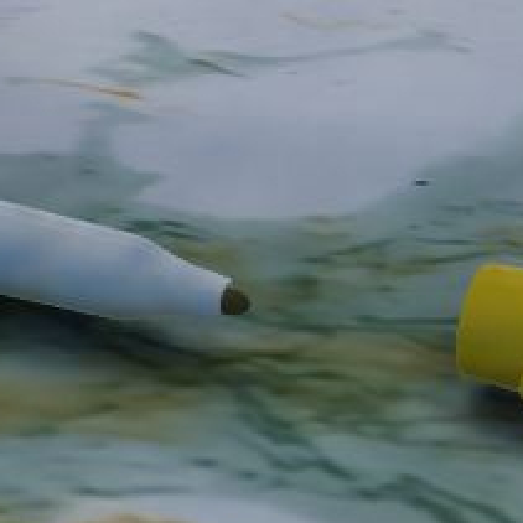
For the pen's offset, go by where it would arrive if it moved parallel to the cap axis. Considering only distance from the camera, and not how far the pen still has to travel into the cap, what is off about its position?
It is too close to the camera

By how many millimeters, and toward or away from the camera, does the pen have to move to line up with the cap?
5 mm away from the camera.

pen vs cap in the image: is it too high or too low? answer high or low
low
